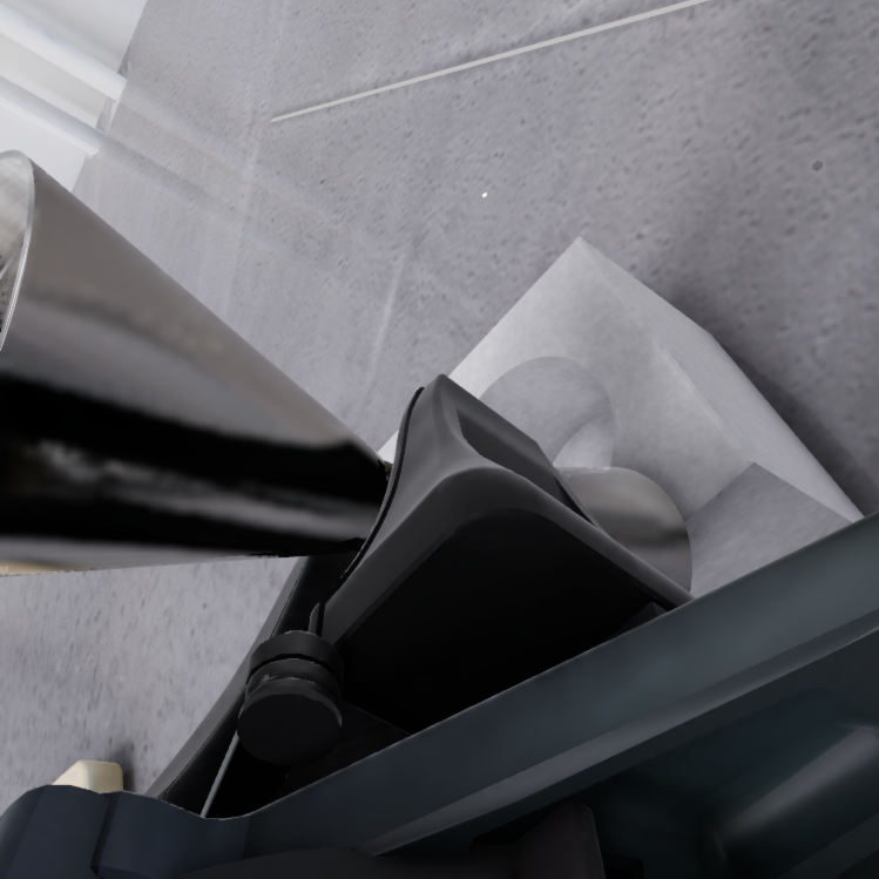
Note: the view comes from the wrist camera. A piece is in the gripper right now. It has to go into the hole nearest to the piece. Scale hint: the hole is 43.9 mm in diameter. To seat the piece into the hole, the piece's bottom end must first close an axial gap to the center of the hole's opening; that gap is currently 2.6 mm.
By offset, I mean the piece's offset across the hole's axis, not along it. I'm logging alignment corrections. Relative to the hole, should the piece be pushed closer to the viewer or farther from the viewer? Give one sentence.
It should be pushed farther from the viewer.
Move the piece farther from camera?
Yes
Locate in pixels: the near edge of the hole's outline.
(603, 484)
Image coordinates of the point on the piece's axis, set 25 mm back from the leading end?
(497, 547)
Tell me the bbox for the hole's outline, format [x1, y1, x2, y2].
[448, 356, 614, 560]
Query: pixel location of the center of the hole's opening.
(525, 455)
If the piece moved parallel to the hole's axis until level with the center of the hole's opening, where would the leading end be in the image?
(599, 581)
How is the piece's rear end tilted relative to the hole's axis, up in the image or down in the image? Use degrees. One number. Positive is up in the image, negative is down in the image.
-1
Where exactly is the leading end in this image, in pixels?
(591, 578)
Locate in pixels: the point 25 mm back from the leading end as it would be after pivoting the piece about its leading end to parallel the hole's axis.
(499, 544)
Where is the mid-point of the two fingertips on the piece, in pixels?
(420, 473)
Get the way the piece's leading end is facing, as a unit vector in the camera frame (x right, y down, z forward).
[0.70, 0.30, 0.65]
